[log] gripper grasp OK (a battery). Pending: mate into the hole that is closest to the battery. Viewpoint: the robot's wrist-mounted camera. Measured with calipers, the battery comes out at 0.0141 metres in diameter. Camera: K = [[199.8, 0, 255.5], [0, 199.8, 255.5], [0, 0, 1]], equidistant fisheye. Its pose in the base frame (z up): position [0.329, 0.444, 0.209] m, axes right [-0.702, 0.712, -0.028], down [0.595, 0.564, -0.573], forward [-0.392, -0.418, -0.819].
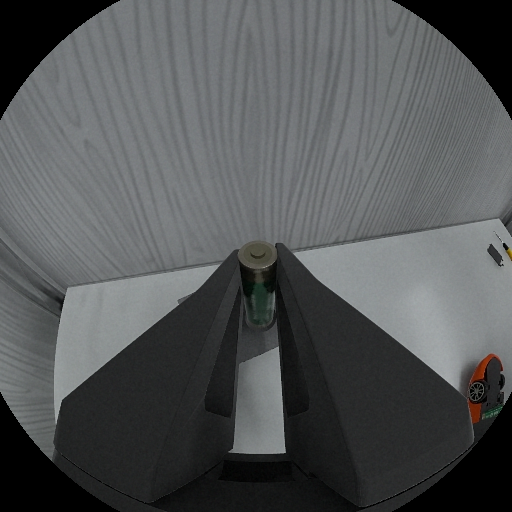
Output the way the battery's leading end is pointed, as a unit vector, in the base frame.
[0.11, 0.11, -0.99]
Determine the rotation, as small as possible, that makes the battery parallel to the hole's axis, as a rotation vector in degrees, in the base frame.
[-20, 20, 0]
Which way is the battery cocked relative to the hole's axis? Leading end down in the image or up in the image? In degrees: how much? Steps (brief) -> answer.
Leading end at (260, 316)
50 mm back along its center line: (257, 251)
If it were straight, that would be at (260, 322)
The difference has a component of 74.7 px up in the image
At about 3.15 px/mm, that's 74.7 / 3.15 = 23.7 mm
Its rear end leans asin(23.7 / 50) = 28° that way, so its leading end points down in the image
Answer: 28° down
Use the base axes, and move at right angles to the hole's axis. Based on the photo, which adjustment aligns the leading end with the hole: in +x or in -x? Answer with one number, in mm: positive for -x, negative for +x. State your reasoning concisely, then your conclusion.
Move right ≈ 0.4 mm, along [-0.70, 0.72, -0.01]
Move down in the image ≈ 0.1 mm, along [0.68, 0.66, -0.33]
x: 0.4 × -0.7 + 0.1 × 0.68 = -0.2 mm
Answer: 0.2
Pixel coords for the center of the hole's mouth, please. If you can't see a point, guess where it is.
(260, 316)
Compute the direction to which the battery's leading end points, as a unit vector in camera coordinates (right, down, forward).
[0.03, 0.69, 0.72]
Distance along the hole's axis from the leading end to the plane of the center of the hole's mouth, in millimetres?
Unclear from nearly end-on: probably 0 to 9 mm. A look from the side would settle it.
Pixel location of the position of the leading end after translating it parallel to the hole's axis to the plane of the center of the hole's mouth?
(259, 316)
